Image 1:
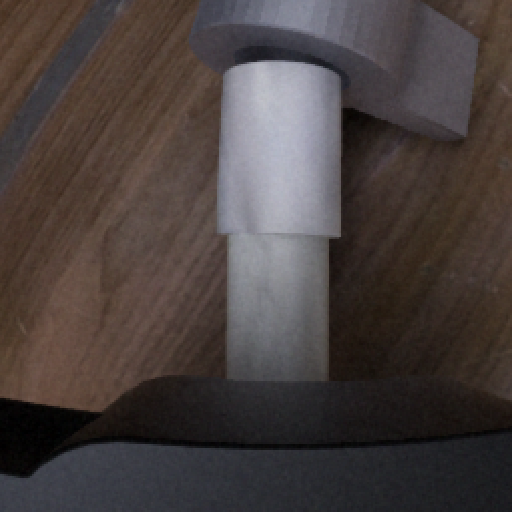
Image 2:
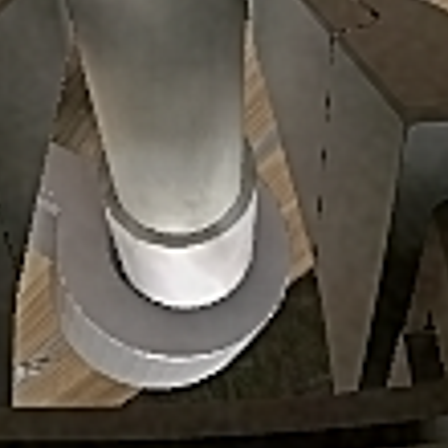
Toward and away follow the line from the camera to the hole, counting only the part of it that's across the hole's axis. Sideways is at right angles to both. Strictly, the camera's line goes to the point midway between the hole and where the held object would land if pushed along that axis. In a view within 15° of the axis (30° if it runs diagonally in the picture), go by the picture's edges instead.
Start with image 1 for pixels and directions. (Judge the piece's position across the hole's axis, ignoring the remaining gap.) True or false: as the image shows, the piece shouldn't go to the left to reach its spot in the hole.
True
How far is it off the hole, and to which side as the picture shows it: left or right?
2.1 mm to the left
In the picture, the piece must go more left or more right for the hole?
More right
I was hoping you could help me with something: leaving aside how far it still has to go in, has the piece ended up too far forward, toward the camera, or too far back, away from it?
forward
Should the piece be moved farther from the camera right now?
Yes
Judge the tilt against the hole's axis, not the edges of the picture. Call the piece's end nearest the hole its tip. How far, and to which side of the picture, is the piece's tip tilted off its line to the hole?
12° to the left
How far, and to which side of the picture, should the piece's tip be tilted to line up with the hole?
12° to the right
